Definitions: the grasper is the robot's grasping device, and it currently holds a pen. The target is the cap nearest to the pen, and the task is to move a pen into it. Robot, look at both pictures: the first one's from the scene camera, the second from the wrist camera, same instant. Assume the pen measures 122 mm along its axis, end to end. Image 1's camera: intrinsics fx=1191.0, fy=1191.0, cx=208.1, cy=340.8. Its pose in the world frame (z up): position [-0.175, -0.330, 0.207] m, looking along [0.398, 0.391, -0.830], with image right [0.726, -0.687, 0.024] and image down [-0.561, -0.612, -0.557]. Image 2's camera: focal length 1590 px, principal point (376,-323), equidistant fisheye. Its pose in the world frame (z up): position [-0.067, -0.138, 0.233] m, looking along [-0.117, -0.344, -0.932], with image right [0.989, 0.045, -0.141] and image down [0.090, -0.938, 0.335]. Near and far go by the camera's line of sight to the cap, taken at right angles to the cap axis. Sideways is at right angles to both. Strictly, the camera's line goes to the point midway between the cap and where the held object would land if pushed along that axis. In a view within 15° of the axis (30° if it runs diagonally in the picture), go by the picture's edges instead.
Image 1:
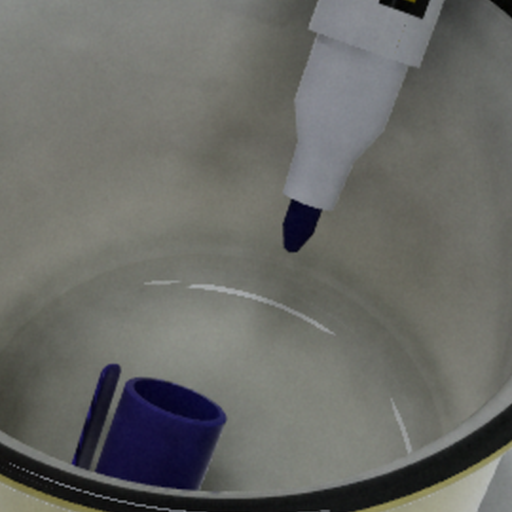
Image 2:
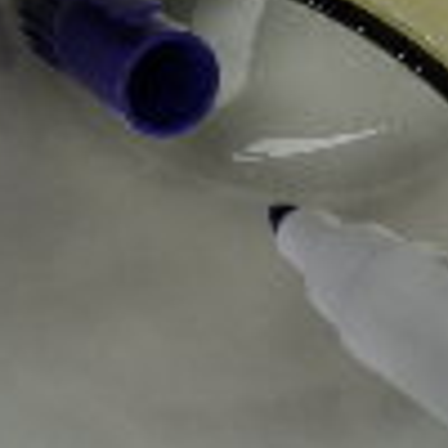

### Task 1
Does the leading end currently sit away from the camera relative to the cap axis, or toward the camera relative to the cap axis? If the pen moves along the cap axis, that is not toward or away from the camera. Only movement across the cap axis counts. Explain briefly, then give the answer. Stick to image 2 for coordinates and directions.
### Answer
Image 2: leading end at (273,209), cap at (170,85)
Image 1: leading end at (289,252), cap at (176,399)
Let g be the gap along the axis, d the offset away from image 2's camera, and s the offset downward in image 2
s ≈ 5.7 mm
In image 2 it looks 19.5 mm out along the axis: 0.54 g + 0.84 d - 0.02 s = 19.5
In image 1 it looks 24.0 mm out along the axis: 0.95 g + 0.07 d - 0.3 s = 24.0
Solving: g = 26.6 mm, d = 6.2 mm
Answer: away
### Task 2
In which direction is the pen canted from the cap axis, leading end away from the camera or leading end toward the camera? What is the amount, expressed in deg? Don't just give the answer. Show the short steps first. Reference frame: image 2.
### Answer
Leading end at (273,209)
30 mm back along its center line: (402,307)
If it were straight, that would be at (410,305)
The difference has a component of 4.6 px toward the camera
At about 6.46 px/mm, that's 4.6 / 6.46 = 0.7 mm
Its back end leans asin(0.7 / 30) = 1° that way, so its leading end points away from the camera
Answer: away, 1°
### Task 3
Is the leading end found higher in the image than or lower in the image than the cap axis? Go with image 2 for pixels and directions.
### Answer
lower
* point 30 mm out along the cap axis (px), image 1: (248,205)
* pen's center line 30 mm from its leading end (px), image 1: (367,37)
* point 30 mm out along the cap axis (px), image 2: (280,159)
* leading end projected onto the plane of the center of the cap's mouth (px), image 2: (177,140)
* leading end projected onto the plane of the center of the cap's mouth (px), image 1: (223,426)
